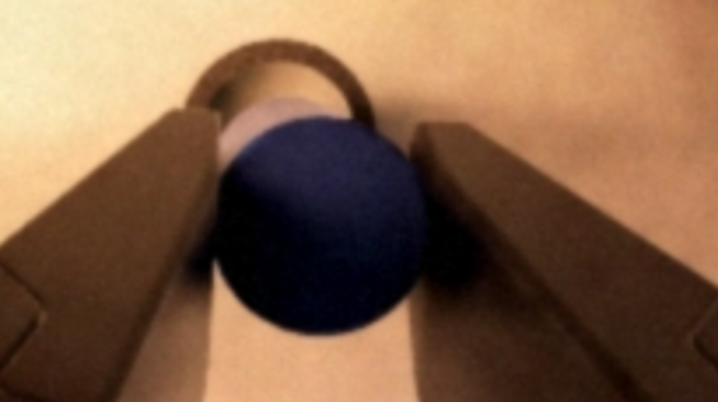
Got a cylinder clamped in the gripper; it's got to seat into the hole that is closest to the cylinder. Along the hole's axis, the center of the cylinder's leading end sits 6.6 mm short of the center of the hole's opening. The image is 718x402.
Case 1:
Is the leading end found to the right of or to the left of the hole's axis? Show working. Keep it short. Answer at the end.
Leading end at [287, 170], hole at [277, 137]
Gap along the axis ≈ 6.6 mm
Pushed straight in, it lands at [283, 159]
Its miss has a component of 6.0 px right
Scale that way ≈ 8.94 px/mm
Offset = 6.0 / 8.94 = 0.7 mm
Final answer: Right
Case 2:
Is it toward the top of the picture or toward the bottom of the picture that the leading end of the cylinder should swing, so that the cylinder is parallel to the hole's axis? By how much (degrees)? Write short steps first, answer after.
Leading end at [287, 170]
30 mm back along its center line: [306, 199]
If it were straight, that would be at [310, 237]
The difference has a component of 37.6 px toward the top of the picture
At about 11.41 px/mm, that's 37.6 / 11.41 = 3.3 mm
Its tail end leans asin(3.3 / 30) = 6° that way, so its leading end points toward the bottom of the picture
Final answer: Up, 6°
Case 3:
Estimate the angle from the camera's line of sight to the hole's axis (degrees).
10°
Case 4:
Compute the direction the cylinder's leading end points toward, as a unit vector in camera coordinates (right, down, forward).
[0.02, -0.03, 1.00]
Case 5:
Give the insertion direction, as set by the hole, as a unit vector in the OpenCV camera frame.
[0.01, -0.14, 0.99]
